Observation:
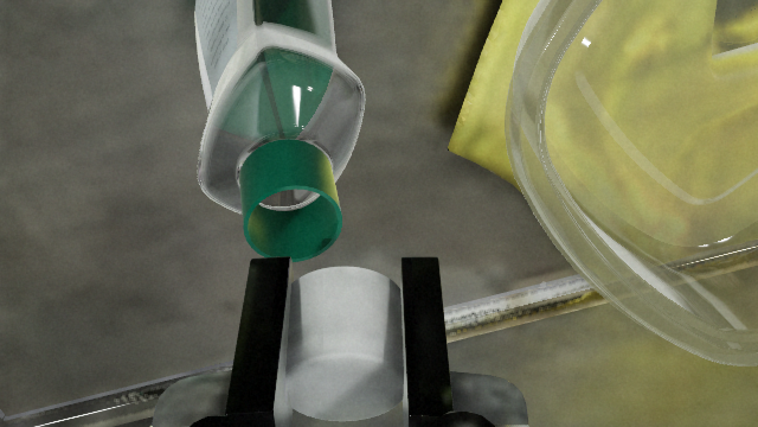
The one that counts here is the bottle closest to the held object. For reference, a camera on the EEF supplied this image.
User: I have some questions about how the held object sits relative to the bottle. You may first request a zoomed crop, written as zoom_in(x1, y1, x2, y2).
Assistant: zoom_in(180, 77, 530, 427)
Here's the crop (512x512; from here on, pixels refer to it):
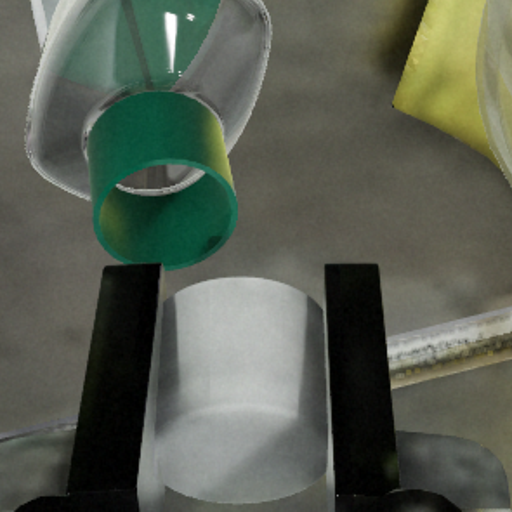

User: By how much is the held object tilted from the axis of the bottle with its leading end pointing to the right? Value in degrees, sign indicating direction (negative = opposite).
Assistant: 8

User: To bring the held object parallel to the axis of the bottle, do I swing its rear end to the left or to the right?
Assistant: right

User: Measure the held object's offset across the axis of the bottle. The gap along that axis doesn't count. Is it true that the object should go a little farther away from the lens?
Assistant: No

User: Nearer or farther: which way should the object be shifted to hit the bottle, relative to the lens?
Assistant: Nearer

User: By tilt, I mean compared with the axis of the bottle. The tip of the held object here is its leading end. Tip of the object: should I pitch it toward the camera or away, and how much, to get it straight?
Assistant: Away, 9°

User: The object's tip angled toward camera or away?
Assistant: toward

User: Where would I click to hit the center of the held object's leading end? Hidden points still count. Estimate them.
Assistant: (239, 330)

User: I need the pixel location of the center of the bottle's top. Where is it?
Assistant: (166, 216)

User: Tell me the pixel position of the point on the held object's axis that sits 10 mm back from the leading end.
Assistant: (239, 397)

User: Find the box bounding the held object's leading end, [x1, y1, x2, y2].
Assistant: [149, 275, 328, 380]

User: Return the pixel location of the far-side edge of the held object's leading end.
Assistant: (248, 380)

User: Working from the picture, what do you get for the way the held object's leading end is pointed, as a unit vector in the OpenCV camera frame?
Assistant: [-0.03, -0.75, 0.66]

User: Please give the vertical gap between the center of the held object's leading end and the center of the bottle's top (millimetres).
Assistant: 21.7 mm

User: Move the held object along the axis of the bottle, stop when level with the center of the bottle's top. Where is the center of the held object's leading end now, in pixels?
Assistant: (217, 222)

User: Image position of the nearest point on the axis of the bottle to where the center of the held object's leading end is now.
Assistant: (182, 326)

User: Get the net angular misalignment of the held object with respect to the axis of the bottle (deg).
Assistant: 12°
